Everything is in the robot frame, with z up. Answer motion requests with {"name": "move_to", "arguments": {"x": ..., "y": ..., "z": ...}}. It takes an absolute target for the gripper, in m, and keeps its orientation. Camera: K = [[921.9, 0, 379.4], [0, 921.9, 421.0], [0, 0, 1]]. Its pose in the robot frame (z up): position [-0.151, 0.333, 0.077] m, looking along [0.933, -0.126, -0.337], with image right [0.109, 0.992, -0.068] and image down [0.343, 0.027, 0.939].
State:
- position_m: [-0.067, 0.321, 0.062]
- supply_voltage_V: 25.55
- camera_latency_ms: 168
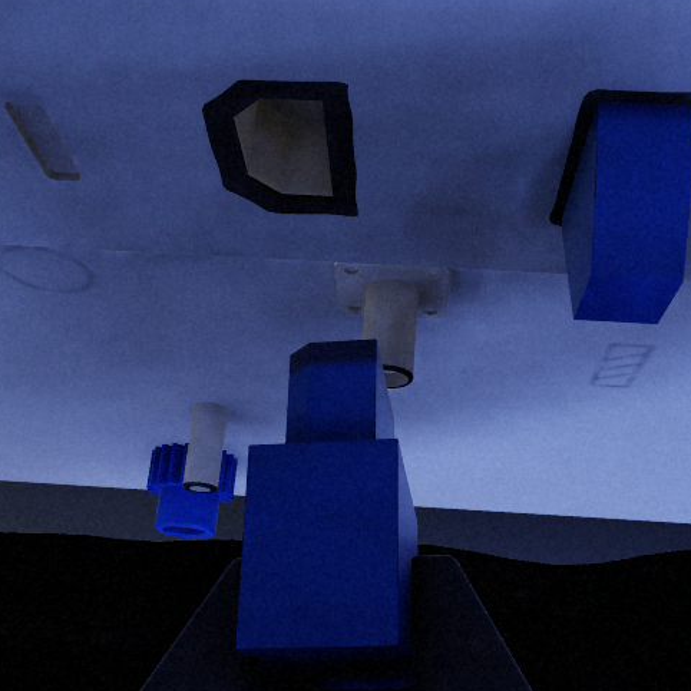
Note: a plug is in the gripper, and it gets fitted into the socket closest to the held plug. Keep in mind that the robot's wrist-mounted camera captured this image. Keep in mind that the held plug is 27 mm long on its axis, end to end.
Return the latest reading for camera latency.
168 ms

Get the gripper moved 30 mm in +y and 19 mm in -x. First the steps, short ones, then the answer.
Now at [-0.067, 0.321, 0.062]
Move by [-0.019, 0.030, 0.000]
x: -0.067 - 0.019 = -0.086
y: 0.321 + 0.030 = 0.351
z: 0.062 + 0.000 = 0.062
So: {"name": "move_to", "arguments": {"x": -0.086, "y": 0.351, "z": 0.062}}

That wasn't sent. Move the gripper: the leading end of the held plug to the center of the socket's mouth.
{"name": "move_to", "arguments": {"x": -0.063, "y": 0.311, "z": 0.033}}
